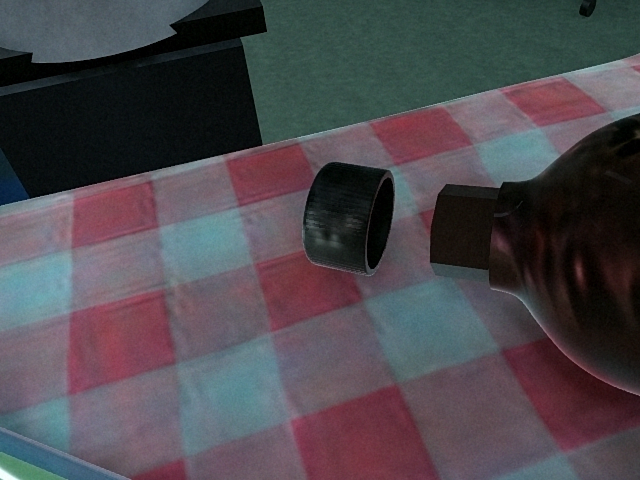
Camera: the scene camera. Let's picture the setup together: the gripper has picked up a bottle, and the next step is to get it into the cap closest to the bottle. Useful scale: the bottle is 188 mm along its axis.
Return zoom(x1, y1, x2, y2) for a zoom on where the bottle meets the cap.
zoom(300, 30, 640, 370)
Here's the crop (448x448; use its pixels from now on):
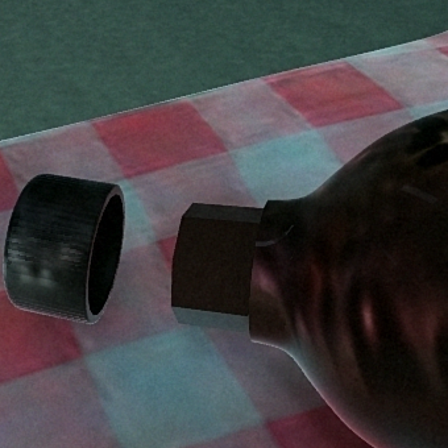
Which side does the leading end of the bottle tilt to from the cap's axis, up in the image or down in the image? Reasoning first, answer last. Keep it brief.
Leading end at [185, 263]
30 mm back along its center line: [352, 280]
If it were straight, that would be at [349, 292]
The difference has a component of 12.6 px up in the image
At about 5.57 px/mm, that's 12.6 / 5.57 = 2.3 mm
Its rear end leans asin(2.3 / 30) = 4° that way, so its leading end points down in the image
So: Down
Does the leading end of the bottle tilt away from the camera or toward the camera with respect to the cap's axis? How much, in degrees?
Away, 5°
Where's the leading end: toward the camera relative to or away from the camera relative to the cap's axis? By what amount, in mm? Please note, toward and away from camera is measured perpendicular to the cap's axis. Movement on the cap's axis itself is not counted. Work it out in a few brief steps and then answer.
Leading end at [185, 263], cap at [106, 255]
Gap along the axis ≈ 15.8 mm
Pushed straight in, it lands at [106, 248]
Its miss has a component of 1.0 px toward the camera
Scale that way ≈ 1.11 px/mm
Offset = 1.0 / 1.11 = 0.9 mm
So: Toward, 0.9 mm
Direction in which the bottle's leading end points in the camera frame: [-0.91, -0.11, 0.40]
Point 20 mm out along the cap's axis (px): [206, 273]
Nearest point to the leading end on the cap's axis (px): [184, 269]
